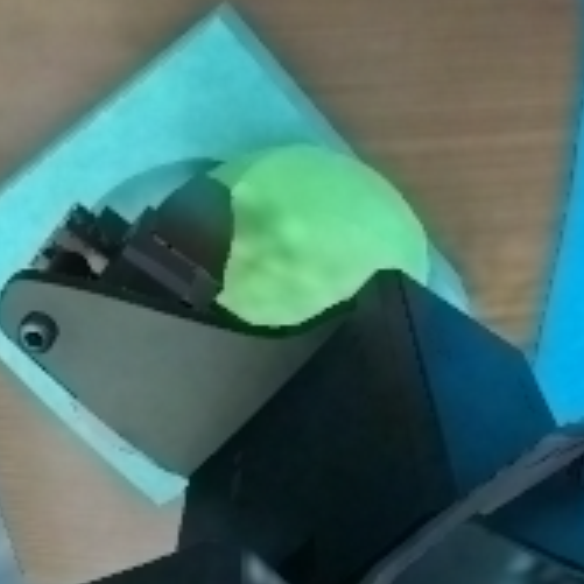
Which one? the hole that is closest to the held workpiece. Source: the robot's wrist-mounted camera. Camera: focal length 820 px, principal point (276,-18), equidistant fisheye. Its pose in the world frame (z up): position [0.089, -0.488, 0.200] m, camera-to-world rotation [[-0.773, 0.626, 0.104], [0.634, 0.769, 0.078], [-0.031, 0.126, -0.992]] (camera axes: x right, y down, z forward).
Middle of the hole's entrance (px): (202,288)

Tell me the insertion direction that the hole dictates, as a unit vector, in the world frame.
[0.00, 0.00, -1.00]
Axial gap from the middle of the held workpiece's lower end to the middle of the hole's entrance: 2.7 mm
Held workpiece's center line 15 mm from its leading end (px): (289,301)
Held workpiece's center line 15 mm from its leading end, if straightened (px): (289,303)

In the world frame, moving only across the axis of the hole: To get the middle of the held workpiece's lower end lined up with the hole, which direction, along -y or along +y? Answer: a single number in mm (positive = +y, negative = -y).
-8.5
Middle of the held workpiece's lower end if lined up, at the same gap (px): (201,293)

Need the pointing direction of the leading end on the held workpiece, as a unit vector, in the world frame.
[0.02, 0.01, -1.00]

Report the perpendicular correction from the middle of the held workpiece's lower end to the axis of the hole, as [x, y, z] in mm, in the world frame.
[20.6, -8.5, 0.0]

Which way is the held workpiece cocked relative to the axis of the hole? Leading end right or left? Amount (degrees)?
Left, 0.4°
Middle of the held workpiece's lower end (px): (290,272)

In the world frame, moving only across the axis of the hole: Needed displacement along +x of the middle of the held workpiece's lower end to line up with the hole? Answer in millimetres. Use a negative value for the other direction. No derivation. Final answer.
20.6

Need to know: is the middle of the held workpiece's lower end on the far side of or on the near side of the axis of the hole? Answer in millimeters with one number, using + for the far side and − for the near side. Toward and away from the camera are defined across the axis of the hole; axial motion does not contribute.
-9.3
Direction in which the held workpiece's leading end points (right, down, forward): [0.02, -0.10, 0.99]
